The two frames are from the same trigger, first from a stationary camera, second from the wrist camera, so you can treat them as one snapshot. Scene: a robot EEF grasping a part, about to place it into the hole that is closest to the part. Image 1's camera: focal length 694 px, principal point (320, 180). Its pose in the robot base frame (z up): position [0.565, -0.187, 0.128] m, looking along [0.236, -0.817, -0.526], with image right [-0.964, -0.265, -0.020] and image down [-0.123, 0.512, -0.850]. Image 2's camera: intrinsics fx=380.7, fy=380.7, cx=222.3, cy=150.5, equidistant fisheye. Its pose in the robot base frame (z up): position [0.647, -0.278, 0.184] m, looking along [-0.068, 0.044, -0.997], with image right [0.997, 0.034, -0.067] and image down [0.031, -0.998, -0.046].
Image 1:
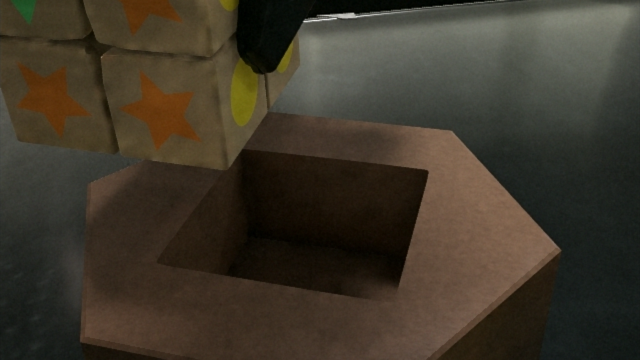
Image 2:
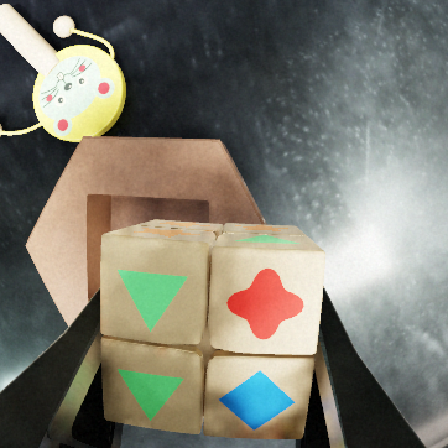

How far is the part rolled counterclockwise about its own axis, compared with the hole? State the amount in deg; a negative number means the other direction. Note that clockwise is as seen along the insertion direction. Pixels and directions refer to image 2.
-1

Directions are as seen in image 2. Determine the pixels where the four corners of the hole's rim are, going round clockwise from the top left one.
(86, 193), (209, 200), (206, 324), (88, 311)

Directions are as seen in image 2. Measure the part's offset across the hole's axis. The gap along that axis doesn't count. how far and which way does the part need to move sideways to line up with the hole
33 mm left

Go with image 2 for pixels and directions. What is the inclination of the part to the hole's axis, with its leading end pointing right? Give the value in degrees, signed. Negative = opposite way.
0

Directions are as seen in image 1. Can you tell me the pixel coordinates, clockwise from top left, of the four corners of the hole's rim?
(241, 147), (430, 169), (393, 304), (153, 263)

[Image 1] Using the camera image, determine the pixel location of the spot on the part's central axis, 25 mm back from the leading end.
(153, 2)

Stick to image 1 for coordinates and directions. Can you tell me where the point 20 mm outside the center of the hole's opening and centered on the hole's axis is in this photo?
(301, 138)

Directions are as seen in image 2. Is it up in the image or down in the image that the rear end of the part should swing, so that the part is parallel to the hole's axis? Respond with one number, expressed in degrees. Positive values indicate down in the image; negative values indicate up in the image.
2

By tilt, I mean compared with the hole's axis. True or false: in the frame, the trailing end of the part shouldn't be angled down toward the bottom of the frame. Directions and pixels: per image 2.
False

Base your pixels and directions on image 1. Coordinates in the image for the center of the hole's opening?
(304, 212)

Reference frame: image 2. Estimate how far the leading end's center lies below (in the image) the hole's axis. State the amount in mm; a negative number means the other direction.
5

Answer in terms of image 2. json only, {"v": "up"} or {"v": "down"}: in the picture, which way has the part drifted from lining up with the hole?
{"v": "down"}

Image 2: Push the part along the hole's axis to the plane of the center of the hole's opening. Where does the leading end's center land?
(224, 274)

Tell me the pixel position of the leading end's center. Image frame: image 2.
(220, 292)

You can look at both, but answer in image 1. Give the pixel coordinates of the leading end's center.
(170, 105)

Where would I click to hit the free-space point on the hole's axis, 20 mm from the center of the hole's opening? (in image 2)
(130, 272)

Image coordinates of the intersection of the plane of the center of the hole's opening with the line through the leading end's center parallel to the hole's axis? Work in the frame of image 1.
(182, 186)

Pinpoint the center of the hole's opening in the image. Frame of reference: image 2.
(144, 260)

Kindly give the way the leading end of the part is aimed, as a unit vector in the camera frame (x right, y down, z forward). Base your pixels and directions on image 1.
[0.03, 0.83, 0.56]
